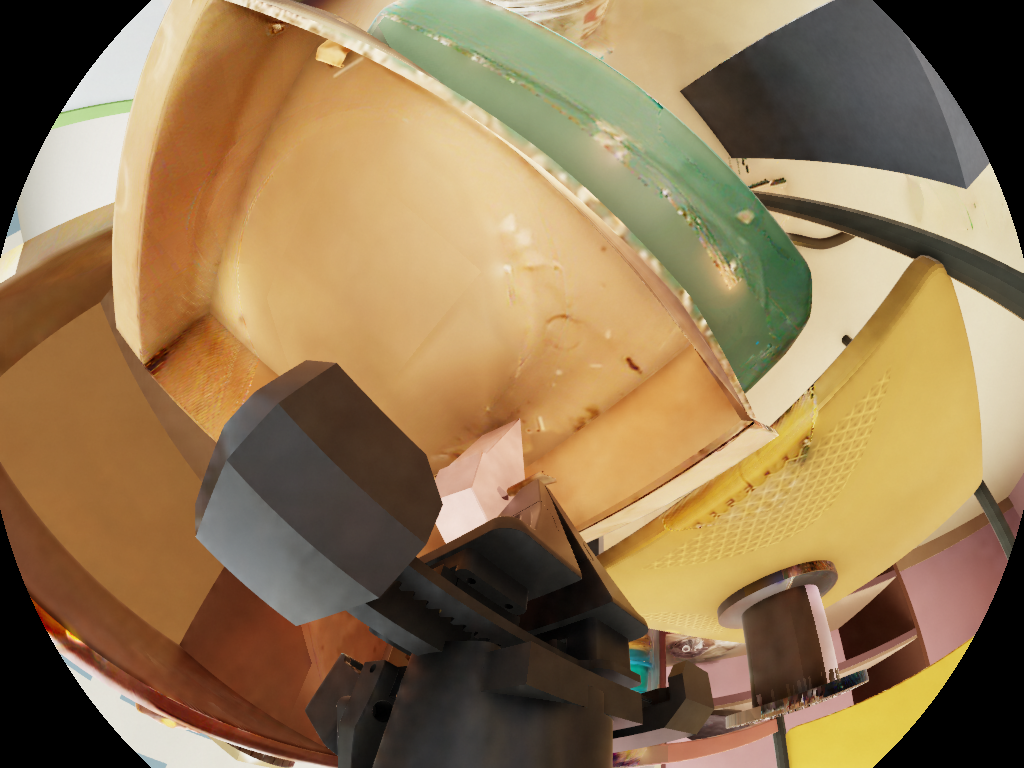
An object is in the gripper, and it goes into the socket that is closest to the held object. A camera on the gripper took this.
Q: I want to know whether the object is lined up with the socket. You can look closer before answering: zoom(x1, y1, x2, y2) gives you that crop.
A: zoom(470, 430, 580, 540)
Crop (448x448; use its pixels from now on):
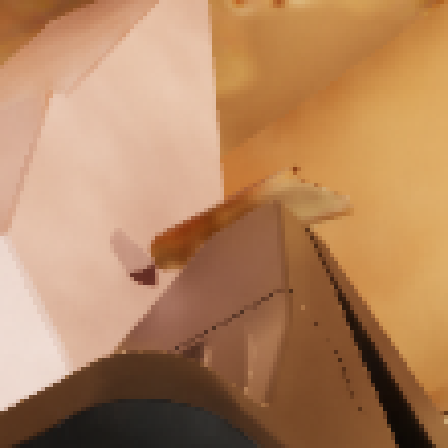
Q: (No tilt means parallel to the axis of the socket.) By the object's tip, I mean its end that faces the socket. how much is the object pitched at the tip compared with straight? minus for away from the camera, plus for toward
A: +12°
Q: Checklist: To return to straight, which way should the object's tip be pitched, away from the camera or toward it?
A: The tip should be pitched 12° away from the camera.
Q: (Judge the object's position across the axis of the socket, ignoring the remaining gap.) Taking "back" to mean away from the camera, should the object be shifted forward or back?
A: forward
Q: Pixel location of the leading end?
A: [153, 254]
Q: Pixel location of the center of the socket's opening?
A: [134, 261]
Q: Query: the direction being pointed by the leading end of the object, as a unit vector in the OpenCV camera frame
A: [-0.89, 0.39, 0.24]
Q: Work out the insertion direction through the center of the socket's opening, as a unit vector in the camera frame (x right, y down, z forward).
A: [-0.80, 0.42, 0.43]
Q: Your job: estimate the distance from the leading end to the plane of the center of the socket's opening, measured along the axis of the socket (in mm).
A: 1
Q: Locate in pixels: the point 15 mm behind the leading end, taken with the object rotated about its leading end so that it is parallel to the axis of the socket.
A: [261, 217]
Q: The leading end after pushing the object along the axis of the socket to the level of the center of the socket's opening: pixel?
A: [146, 257]
